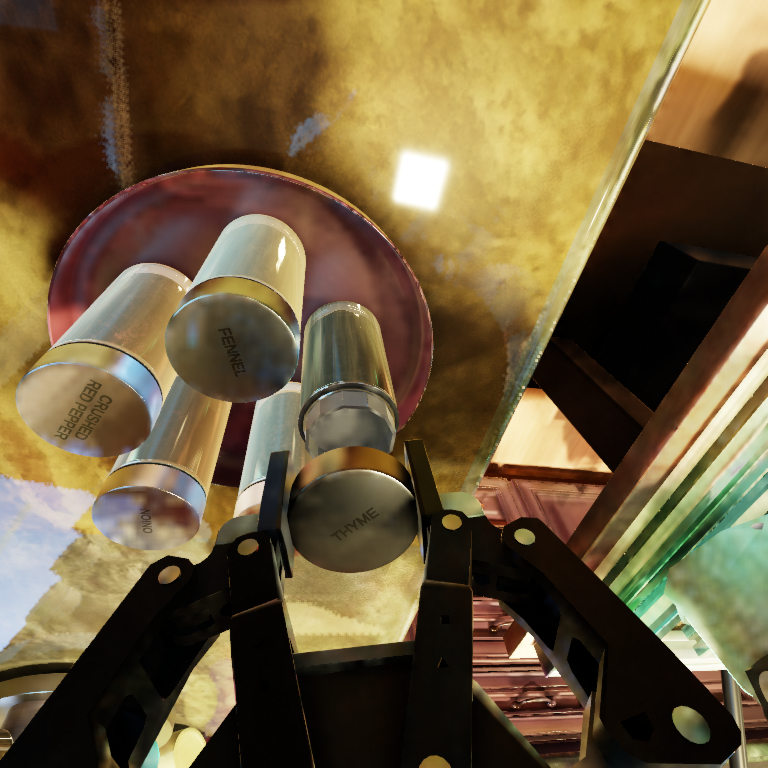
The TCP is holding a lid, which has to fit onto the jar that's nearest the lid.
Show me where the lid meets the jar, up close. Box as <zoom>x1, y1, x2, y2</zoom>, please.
<zoom>220, 350, 450, 580</zoom>
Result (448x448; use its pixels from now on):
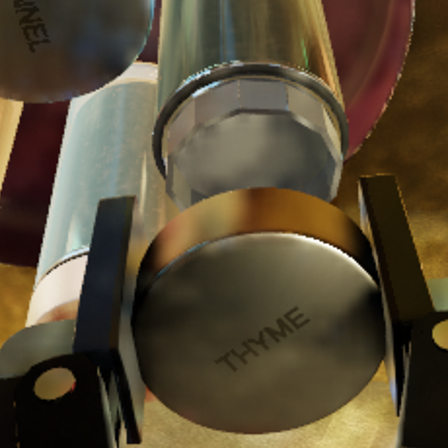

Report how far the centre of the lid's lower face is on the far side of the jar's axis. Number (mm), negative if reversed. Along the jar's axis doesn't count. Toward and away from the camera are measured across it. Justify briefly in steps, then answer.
Leading end at (259, 290), jar at (254, 177)
Gap along the axis ≈ 32.2 mm
Pushed straight on, it lands at (250, 168)
Its miss has a component of 8.7 px to the near side
Scale that way ≈ 3.56 px/mm
Offset = 8.7 / 3.56 = 2.4 mm
So: -2.4

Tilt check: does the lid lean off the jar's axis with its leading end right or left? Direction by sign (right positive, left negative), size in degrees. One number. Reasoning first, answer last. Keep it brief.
Leading end at (259, 290)
10 mm back along its center line: (262, 328)
If it were straight, that would be at (262, 336)
The difference has a component of 0.0 px left
At about 5.95 px/mm, that's 0.0 / 5.95 = 0.0 mm
Its back end leans asin(0.0 / 10) = 0° that way
So: 0

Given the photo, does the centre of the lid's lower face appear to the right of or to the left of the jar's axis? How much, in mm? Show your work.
Leading end at (259, 290), jar at (254, 177)
Gap along the axis ≈ 32.2 mm
Pushed straight on, it lands at (250, 168)
Its miss has a component of 2.9 px left
Scale that way ≈ 4.81 px/mm
Offset = 2.9 / 4.81 = 0.6 mm
So: 0.6 mm left

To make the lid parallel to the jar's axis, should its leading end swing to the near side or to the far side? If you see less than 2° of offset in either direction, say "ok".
near side

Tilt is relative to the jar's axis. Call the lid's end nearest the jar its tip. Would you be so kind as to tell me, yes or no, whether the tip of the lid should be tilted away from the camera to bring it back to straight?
No
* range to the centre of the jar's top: 18.6 cm
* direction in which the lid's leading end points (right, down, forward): [-0.11, -0.41, 0.90]
